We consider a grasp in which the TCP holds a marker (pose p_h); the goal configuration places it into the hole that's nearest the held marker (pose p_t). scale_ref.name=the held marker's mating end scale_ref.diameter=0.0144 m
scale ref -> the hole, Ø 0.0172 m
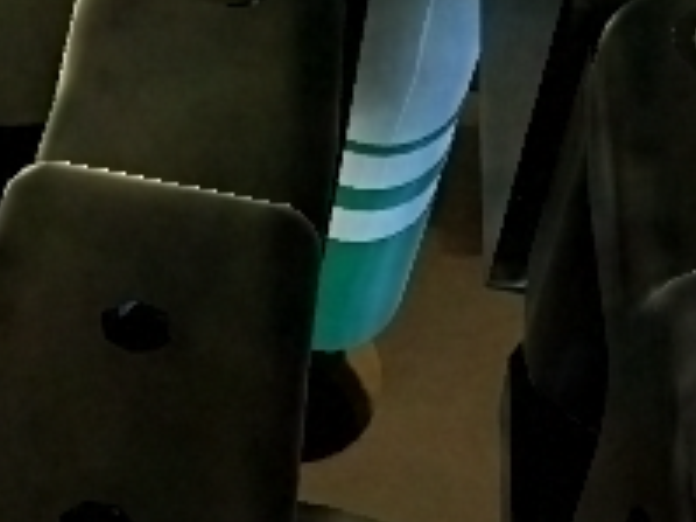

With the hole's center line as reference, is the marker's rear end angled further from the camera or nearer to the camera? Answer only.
Further
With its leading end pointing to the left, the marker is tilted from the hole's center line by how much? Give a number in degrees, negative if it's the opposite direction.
-1
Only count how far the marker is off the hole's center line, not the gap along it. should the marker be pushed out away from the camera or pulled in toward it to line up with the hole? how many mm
pulled in toward the camera, 4.5 mm
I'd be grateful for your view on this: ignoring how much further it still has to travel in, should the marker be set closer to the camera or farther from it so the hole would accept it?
closer
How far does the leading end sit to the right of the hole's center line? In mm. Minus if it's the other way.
0.2
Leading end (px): (324,279)
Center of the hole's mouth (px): (293,376)
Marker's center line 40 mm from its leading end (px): (381,49)
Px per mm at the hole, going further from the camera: 9.9
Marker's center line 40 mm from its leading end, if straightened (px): (382,80)
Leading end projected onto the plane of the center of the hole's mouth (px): (307,335)
